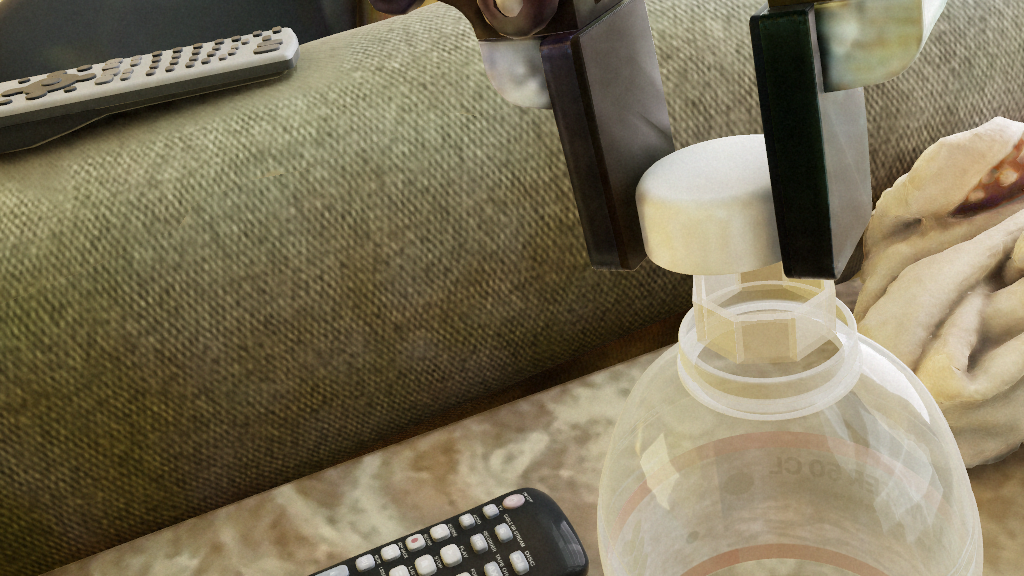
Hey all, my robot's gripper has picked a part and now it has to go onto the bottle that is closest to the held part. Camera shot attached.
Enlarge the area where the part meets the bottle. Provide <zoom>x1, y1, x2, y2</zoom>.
<zoom>610, 110, 900, 400</zoom>
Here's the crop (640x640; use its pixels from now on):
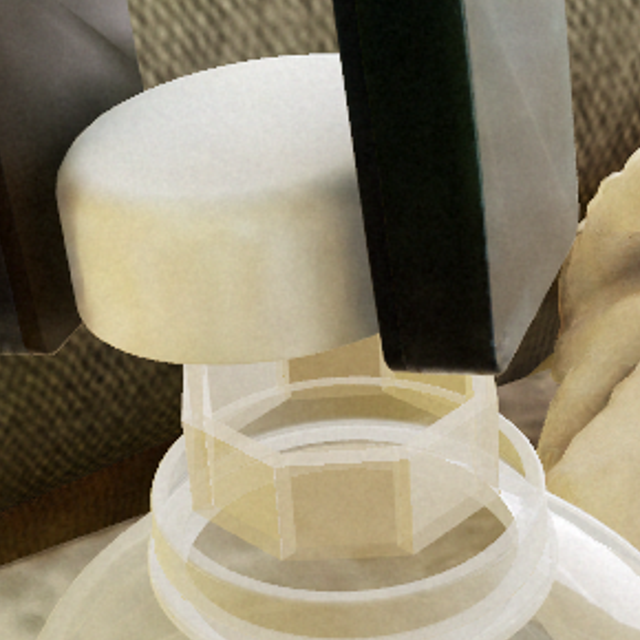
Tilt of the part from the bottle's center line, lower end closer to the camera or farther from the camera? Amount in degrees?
5° closer
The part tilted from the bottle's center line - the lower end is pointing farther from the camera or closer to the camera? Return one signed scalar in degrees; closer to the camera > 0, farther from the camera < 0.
5
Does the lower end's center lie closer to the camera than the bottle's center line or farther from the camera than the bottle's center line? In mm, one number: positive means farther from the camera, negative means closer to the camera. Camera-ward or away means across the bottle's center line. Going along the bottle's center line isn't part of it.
6
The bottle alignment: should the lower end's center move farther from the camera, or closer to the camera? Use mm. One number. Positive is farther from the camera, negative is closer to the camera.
-6
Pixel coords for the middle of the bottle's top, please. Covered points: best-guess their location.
x=334, y=374
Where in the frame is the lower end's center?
x=270, y=269
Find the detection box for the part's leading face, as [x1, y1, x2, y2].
[78, 184, 475, 367]
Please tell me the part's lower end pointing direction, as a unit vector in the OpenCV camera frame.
[0.26, 0.86, 0.44]
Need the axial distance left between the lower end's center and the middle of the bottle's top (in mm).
5
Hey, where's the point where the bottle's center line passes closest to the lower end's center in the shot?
x=329, y=309
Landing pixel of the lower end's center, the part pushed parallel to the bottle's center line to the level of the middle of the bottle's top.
x=276, y=333
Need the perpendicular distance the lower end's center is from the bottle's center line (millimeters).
7
